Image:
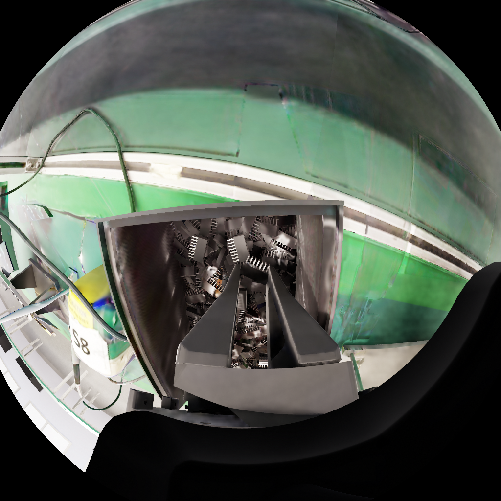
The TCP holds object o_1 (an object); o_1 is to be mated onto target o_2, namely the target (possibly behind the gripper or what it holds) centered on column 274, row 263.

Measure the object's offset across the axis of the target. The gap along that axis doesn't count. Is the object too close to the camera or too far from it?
Too close
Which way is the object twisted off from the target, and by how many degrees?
Clockwise, 18.9°
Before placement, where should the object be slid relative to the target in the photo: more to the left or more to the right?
It should be slid more to the right.
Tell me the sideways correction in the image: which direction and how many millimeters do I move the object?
Right, 13.2 mm
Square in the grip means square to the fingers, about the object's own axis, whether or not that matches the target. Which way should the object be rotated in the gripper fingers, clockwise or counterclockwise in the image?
Counterclockwise
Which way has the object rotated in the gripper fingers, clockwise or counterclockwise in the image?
Clockwise
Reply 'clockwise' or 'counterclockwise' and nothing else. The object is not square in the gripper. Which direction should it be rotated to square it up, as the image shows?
counterclockwise
